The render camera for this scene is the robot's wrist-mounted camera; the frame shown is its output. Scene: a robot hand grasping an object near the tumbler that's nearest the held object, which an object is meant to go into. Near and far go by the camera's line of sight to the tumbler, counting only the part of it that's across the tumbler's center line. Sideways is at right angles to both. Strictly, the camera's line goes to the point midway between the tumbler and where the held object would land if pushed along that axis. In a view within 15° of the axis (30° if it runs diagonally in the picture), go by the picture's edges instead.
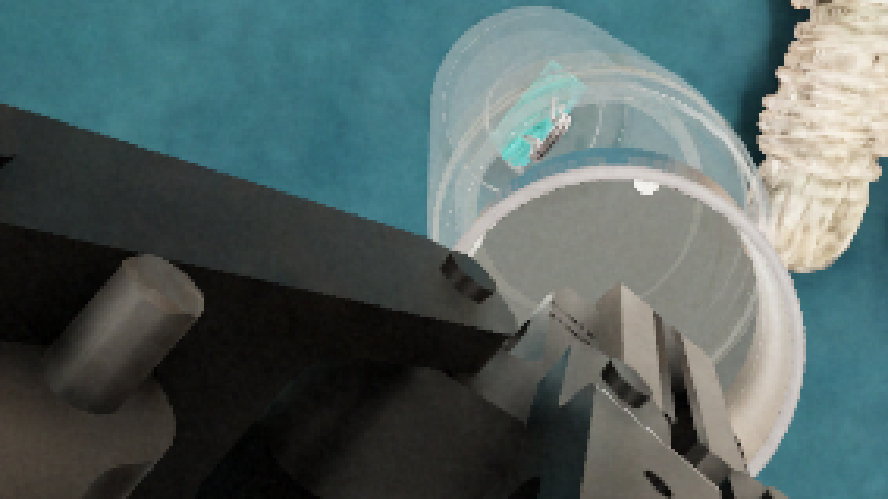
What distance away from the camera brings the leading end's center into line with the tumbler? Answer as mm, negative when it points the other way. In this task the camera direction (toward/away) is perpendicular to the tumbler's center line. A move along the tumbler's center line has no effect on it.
5.0
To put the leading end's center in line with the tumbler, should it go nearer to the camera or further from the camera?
Further
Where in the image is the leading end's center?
(612, 304)
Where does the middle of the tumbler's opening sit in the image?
(611, 249)
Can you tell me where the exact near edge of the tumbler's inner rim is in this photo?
(544, 117)
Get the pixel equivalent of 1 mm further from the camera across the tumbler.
5.3
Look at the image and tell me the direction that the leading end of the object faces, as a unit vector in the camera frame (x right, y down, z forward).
[-0.06, -0.09, 0.99]
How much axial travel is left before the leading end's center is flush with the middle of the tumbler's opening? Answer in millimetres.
42.2 mm
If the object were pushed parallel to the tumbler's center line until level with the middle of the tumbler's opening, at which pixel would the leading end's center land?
(579, 235)
